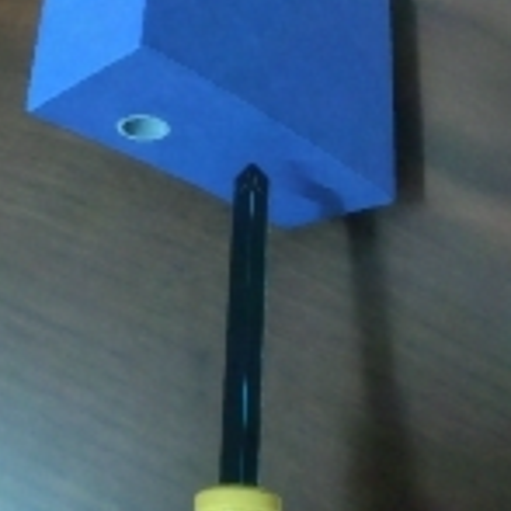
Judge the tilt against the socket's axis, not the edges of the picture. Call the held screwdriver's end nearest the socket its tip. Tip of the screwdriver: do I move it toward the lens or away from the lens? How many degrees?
Toward the lens, 8°
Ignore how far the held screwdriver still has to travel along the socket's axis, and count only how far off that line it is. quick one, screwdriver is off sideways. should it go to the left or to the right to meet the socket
to the left
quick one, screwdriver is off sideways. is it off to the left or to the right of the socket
to the right
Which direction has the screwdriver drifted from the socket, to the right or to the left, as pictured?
It has drifted to the right.
